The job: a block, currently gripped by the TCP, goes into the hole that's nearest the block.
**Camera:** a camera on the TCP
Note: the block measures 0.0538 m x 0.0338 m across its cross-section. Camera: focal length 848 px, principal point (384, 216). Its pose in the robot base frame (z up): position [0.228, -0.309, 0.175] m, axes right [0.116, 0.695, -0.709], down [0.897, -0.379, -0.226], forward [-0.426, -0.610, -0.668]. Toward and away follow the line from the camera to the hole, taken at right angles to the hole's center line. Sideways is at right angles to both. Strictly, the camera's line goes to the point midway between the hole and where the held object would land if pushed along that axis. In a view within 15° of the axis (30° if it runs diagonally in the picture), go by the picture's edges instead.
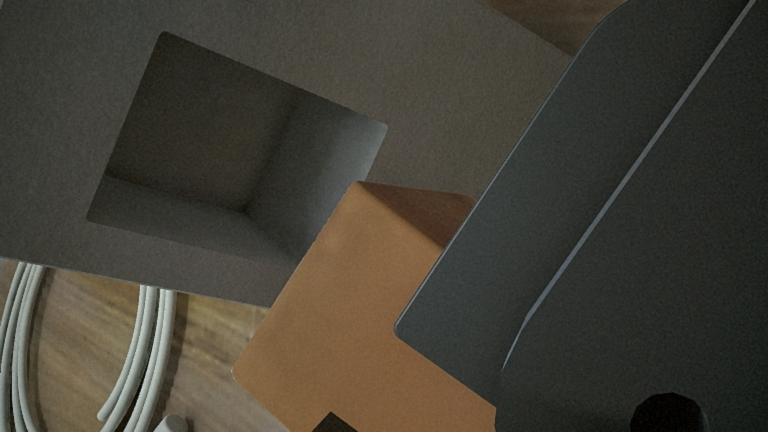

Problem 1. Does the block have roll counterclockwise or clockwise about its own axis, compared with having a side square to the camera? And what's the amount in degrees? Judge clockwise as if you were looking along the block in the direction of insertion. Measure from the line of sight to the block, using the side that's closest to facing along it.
17 degrees counterclockwise
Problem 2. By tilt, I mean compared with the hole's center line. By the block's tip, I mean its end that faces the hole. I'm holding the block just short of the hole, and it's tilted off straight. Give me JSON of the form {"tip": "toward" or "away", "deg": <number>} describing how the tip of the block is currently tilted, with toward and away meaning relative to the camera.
{"tip": "toward", "deg": 29}
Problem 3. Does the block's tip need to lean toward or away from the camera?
It needs to lean away from the camera.
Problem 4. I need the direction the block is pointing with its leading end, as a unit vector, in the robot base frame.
[-0.74, -0.50, 0.45]
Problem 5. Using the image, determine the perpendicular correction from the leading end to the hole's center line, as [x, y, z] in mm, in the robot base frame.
[-2.0, 2.0, -0.4]
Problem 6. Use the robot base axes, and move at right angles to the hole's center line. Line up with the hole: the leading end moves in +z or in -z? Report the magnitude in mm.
0 mm
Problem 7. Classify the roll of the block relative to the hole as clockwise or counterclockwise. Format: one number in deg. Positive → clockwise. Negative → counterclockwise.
1
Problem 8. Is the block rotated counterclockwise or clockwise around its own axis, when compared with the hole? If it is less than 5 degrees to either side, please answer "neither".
neither
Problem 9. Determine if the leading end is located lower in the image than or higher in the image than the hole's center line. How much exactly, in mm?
3 mm lower
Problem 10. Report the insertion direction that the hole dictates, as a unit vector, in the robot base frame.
[-0.71, -0.71, 0.00]
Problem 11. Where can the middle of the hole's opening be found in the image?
(251, 168)
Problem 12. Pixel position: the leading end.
(363, 269)
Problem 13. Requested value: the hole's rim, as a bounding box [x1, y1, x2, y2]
[84, 29, 389, 276]
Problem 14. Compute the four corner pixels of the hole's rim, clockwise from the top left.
(161, 29), (389, 125), (321, 276), (84, 220)
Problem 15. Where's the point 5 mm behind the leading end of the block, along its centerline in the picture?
(386, 287)
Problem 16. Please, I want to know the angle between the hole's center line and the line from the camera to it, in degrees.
34
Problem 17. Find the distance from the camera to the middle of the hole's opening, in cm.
17.6 cm
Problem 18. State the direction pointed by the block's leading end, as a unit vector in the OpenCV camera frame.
[-0.75, -0.58, 0.32]
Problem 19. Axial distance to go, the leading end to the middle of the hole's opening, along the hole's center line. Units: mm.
44 mm
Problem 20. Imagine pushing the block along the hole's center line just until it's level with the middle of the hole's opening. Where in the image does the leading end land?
(244, 180)
